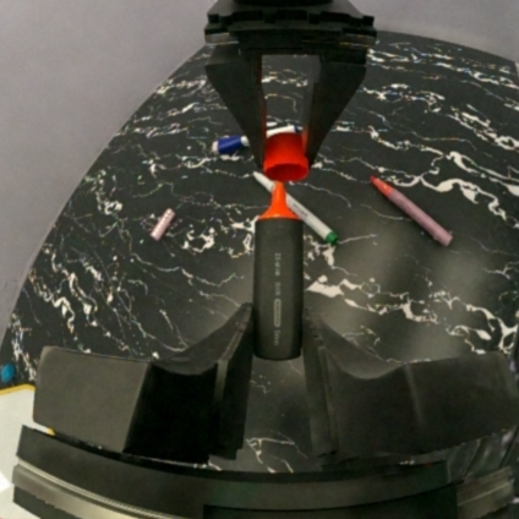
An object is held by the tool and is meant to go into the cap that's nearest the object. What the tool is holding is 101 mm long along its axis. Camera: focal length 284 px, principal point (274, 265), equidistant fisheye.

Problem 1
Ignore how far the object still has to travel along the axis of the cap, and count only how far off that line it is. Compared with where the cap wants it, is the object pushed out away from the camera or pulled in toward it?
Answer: Pushed out
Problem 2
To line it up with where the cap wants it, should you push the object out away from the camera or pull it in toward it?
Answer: Pull in
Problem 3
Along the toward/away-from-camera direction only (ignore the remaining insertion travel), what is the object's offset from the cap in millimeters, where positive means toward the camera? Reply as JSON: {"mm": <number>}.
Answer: {"mm": -2}
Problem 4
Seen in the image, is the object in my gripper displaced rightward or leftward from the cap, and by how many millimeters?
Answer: Leftward, 4 mm
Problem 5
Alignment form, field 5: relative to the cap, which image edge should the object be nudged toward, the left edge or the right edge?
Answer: Right edge
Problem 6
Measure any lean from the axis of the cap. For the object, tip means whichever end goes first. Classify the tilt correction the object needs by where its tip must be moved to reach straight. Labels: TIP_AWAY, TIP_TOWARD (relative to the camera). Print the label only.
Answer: TIP_AWAY
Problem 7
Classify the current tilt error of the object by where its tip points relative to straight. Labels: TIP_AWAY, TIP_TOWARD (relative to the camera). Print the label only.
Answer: TIP_TOWARD
